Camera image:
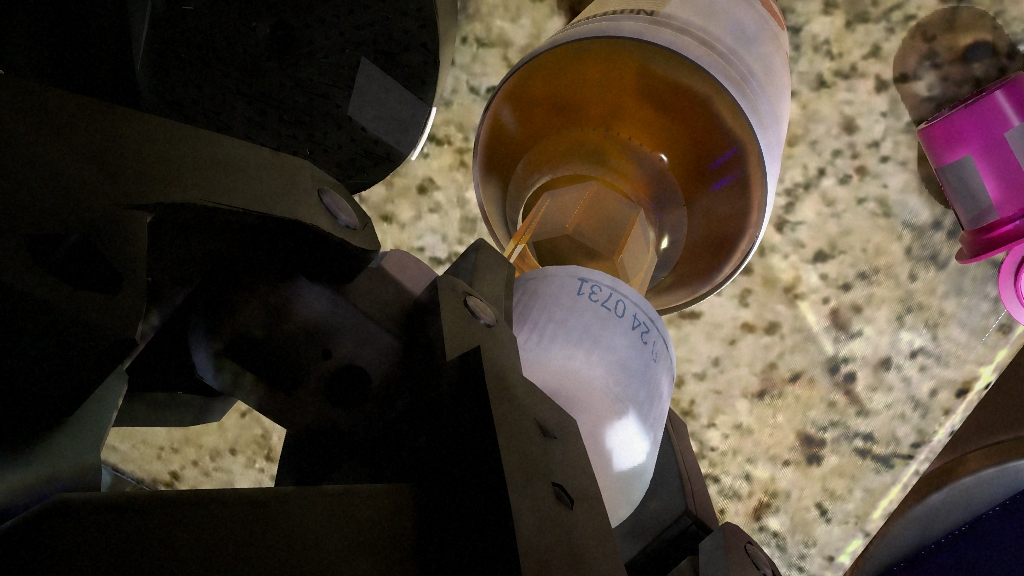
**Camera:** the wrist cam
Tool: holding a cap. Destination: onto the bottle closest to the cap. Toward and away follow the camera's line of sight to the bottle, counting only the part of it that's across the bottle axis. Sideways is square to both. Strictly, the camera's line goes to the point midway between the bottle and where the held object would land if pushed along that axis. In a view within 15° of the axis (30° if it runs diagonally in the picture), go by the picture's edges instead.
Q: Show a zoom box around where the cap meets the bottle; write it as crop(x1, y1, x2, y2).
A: crop(440, 150, 810, 520)
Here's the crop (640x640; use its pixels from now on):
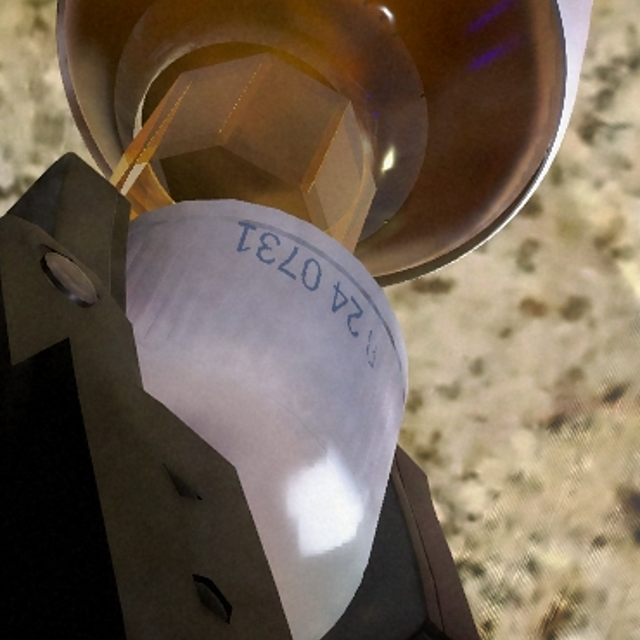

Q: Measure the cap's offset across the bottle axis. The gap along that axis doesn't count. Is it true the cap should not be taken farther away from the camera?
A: No

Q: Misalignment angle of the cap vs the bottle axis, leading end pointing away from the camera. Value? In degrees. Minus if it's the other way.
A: -1

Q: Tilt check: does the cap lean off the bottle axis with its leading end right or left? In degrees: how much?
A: left, 1°

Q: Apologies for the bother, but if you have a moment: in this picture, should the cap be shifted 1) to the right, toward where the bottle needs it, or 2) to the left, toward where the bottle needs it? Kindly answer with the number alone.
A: 2

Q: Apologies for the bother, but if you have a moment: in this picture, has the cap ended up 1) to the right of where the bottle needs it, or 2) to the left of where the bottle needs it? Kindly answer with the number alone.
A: 1
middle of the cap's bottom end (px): [229, 361]
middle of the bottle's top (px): [210, 254]
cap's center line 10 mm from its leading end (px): [202, 422]
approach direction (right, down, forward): [0.27, -0.41, 0.87]
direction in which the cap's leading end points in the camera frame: [0.27, -0.43, 0.86]
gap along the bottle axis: 20 mm
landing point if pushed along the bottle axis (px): [276, 261]
